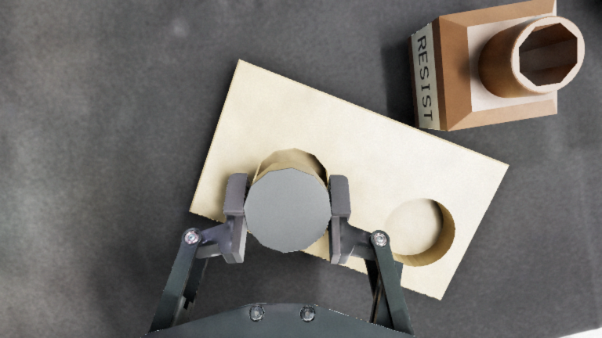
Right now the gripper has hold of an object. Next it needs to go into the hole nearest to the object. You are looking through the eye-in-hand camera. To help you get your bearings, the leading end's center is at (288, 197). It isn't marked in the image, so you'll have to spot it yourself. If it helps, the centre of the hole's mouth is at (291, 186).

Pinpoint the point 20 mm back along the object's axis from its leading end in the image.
(287, 209)
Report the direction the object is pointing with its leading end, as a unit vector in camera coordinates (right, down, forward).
[-0.01, -0.16, 0.99]
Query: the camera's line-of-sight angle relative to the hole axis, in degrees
13.7°
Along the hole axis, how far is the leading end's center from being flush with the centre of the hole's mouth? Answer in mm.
Hard to tell when looking along the axis: about 7 to 24 mm. A side view would help.
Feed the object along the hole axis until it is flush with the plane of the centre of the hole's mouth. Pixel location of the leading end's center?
(289, 192)
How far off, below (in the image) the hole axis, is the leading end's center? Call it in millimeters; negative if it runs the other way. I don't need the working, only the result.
3
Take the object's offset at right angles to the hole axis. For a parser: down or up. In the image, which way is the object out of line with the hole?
down
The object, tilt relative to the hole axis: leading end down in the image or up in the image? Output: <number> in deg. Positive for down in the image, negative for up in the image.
1.2
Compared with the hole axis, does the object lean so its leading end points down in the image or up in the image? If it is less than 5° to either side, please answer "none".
none
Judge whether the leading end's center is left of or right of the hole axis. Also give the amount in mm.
left, 1 mm
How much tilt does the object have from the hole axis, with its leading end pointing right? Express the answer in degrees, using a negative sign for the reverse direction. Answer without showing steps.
-0.6
